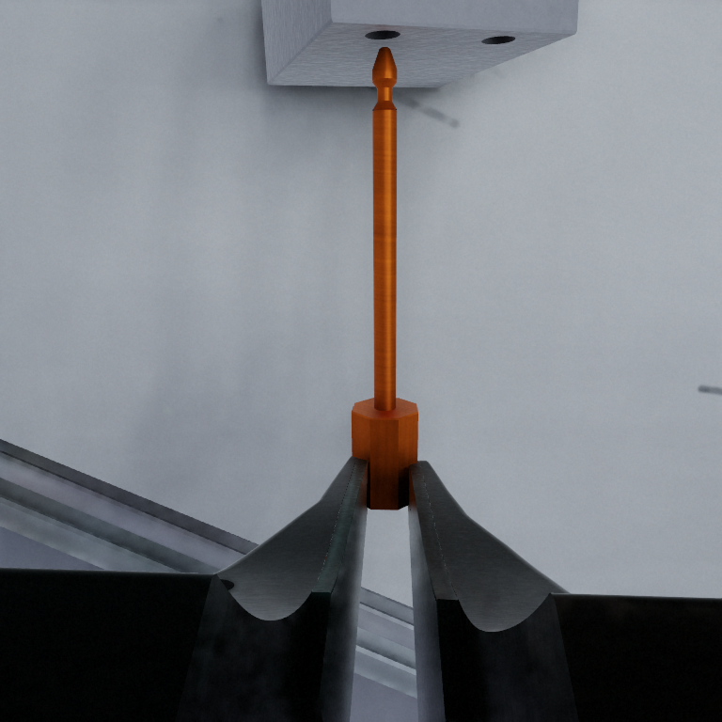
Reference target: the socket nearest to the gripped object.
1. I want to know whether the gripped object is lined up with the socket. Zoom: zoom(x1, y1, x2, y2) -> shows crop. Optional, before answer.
zoom(240, 10, 480, 250)
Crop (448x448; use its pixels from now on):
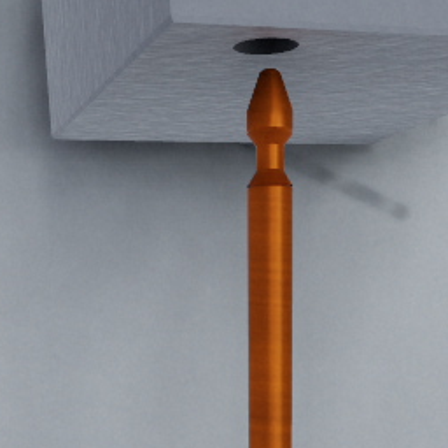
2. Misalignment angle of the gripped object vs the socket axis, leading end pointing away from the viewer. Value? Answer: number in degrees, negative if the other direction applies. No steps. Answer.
1
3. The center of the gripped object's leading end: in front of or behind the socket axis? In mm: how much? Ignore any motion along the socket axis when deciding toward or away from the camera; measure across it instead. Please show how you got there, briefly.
Leading end at (269, 70), socket at (265, 46)
Gap along the axis ≈ 1.6 mm
Pushed straight in, it lands at (269, 53)
Its miss has a component of 7.5 px away from the viewer
Scale that way ≈ 2.37 px/mm
Offset = 7.5 / 2.37 = 3.2 mm
Answer: 3.2 mm behind
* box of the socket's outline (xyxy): [232, 37, 299, 54]
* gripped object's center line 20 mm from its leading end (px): (270, 268)
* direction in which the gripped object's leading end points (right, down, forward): [-0.01, -0.97, -0.25]
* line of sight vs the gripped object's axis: 77°
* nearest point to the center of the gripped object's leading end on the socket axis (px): (266, 63)
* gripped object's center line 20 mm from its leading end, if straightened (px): (274, 268)
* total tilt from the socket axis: 2°
